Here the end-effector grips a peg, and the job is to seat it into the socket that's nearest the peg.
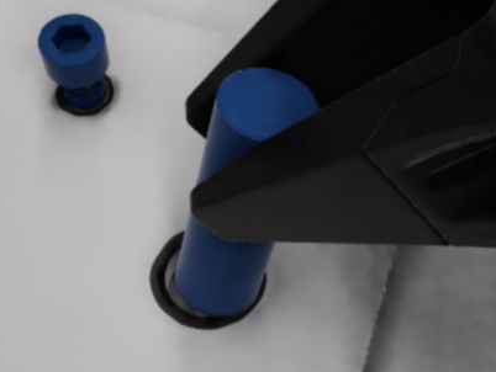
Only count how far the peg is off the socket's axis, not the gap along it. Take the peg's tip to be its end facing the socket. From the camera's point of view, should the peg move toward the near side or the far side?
Toward the far side.
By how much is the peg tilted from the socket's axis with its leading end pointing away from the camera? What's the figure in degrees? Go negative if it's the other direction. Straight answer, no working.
-10
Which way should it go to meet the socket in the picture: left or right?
Left
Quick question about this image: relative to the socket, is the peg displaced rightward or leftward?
It's displaced rightward.
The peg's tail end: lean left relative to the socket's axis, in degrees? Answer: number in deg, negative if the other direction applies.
-11
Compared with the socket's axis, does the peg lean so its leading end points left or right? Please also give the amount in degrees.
left, 11°
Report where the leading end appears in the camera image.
(217, 282)
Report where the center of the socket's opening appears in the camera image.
(209, 275)
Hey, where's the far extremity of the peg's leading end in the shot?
(213, 247)
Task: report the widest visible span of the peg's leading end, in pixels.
84 px
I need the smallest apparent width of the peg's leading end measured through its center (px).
69 px
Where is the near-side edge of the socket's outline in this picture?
(212, 317)
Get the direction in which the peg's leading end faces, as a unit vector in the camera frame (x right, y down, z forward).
[-0.25, 0.62, 0.74]
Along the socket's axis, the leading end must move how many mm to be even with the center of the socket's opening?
2.7 mm
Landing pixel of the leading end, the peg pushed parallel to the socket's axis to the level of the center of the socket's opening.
(217, 287)
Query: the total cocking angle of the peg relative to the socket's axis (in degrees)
15°
